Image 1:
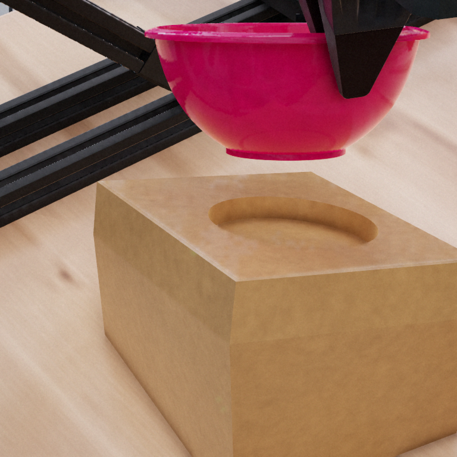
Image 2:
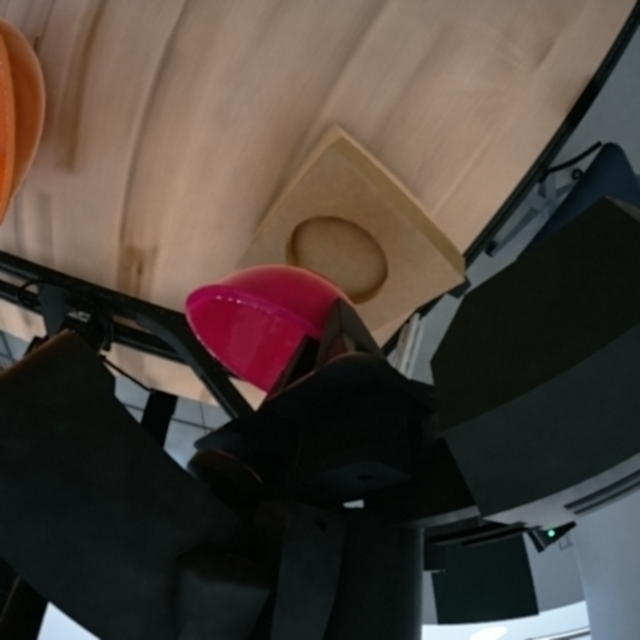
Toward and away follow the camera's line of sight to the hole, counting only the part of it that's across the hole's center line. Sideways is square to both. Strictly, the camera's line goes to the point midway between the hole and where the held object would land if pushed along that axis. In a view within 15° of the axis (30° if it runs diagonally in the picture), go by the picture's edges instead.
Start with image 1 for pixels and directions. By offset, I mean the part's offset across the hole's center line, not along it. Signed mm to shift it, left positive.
-6.3 mm

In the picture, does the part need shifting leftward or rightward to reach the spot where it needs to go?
It needs shifting rightward.

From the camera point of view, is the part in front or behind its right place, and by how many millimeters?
Behind, 7.7 mm

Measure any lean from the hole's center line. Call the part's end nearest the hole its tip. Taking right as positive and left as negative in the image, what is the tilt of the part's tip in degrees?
6°

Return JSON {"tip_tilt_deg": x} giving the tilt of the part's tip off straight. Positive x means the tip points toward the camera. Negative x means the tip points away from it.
{"tip_tilt_deg": 6}

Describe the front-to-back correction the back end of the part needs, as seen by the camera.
Leaning toward the camera

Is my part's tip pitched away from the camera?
No.
